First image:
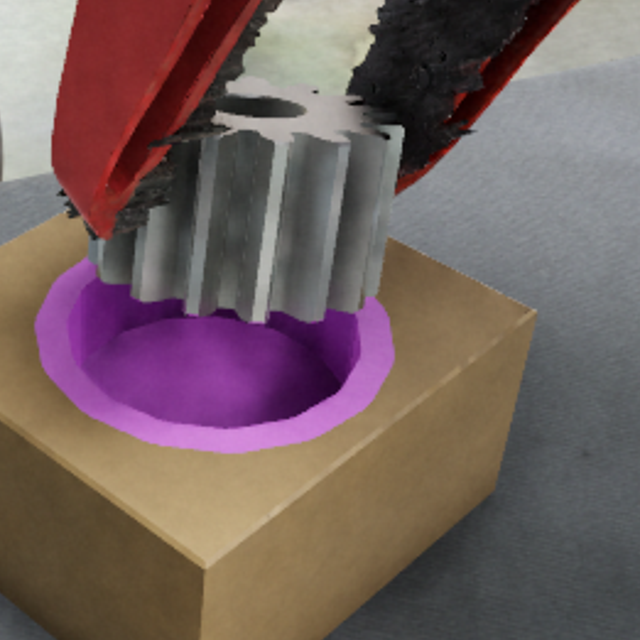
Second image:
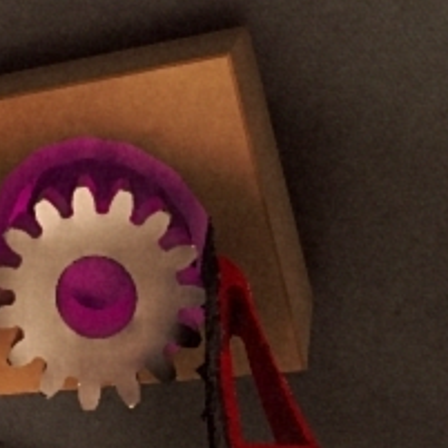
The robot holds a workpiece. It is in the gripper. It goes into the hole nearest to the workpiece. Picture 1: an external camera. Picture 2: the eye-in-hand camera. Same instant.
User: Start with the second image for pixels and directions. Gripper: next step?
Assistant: Swing the workpiece's tail end 13 degrees left and 13 degrees down in the image, pivoting on its leading end. Move the workpiece 2.3 mm left. Then guide it straight in.
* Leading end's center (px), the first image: (230, 272)
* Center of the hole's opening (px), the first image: (212, 329)
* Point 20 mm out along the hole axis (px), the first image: (220, 219)
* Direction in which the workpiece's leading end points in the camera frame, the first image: [-0.07, 0.93, 0.36]
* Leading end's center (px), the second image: (97, 273)
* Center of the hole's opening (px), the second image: (98, 253)
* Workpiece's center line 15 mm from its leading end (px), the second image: (96, 286)
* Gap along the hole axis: 10.0 mm
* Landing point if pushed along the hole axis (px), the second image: (108, 256)
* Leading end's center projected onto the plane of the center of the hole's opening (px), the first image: (226, 325)
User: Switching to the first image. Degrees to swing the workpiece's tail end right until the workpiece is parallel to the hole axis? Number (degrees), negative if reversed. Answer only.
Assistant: -3
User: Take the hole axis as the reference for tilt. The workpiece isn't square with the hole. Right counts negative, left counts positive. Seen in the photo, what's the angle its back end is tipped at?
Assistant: -3°
